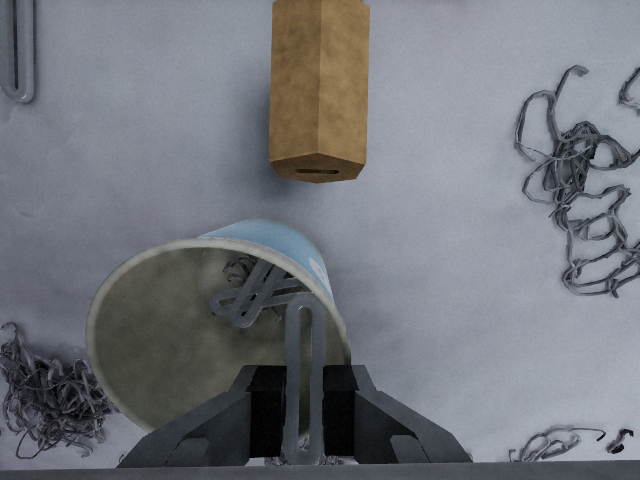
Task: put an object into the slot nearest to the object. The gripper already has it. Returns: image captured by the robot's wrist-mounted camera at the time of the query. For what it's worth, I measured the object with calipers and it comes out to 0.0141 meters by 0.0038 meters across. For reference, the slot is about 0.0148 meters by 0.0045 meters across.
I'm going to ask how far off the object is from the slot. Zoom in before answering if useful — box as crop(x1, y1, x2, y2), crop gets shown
crop(140, 50, 500, 410)
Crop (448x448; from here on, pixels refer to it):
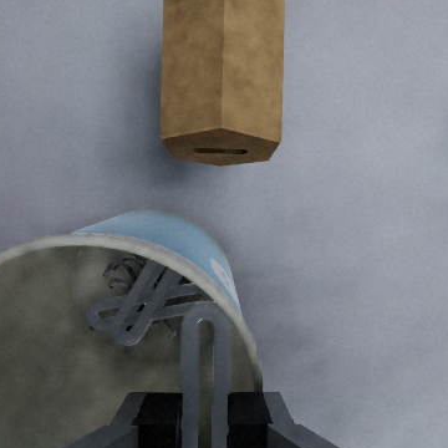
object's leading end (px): (207, 301)
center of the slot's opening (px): (220, 151)
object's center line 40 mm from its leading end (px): (204, 446)
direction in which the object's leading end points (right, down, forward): [0.02, -1.00, 0.02]
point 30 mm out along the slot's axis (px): (218, 259)
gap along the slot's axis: 41.7 mm
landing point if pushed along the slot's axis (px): (211, 151)
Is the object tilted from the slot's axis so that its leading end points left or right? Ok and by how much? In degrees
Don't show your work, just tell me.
0°
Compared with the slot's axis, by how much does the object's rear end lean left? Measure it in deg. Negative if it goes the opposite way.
0
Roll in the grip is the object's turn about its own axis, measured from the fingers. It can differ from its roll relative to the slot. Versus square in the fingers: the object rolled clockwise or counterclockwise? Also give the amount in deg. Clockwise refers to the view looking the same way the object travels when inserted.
counterclockwise, 11°
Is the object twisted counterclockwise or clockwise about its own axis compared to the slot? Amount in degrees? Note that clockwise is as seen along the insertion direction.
counterclockwise, 10°
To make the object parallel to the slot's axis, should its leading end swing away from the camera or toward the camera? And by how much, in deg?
toward, 1°
